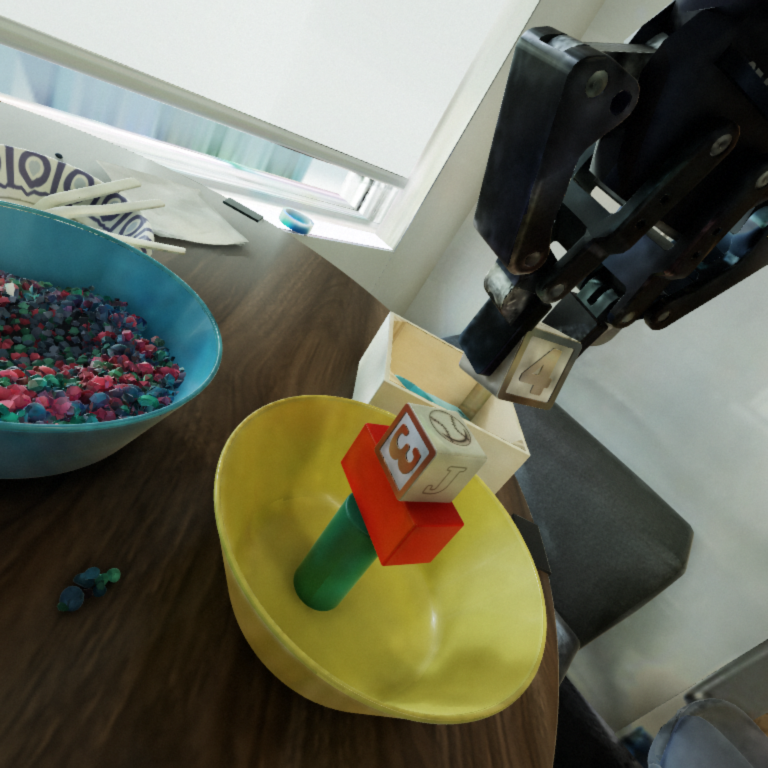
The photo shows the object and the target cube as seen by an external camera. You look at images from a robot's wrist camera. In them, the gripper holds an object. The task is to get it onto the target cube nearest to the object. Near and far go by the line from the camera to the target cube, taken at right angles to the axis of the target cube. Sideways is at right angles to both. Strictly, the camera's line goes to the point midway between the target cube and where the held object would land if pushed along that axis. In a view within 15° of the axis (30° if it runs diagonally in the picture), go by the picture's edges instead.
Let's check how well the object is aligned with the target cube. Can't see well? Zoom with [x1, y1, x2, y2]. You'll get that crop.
[360, 300, 580, 520]
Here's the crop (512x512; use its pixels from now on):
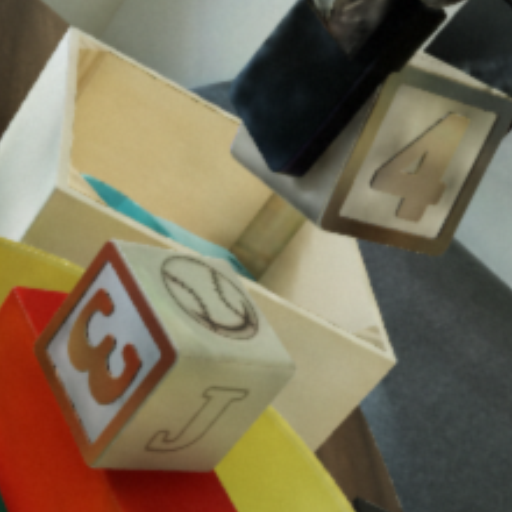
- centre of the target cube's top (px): x=205, y=301
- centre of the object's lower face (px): x=330, y=206
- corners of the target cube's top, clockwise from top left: x=108, y=234, x=227, y=256, x=302, y=369, x=179, y=355
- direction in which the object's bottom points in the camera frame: [-0.36, 0.88, 0.30]
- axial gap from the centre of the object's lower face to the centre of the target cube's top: 25 mm
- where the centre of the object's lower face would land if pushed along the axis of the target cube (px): x=252, y=302
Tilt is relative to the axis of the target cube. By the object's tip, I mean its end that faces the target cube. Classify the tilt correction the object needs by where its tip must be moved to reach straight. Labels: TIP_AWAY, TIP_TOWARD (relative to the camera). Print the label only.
TIP_AWAY
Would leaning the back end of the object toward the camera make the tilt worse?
No
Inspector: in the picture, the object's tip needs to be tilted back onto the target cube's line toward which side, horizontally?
Left
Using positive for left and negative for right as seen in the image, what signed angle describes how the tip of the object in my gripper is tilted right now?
-12.9°
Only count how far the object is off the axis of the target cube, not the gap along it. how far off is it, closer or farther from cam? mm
farther, 12 mm
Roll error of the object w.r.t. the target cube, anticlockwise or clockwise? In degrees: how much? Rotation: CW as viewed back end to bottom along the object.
clockwise, 6.9 deg
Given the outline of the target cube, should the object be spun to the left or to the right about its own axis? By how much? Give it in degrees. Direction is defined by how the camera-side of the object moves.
right, 6.9 deg
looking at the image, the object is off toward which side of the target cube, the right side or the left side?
the right side
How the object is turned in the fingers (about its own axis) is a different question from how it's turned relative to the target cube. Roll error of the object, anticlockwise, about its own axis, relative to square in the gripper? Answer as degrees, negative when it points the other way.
-4.5
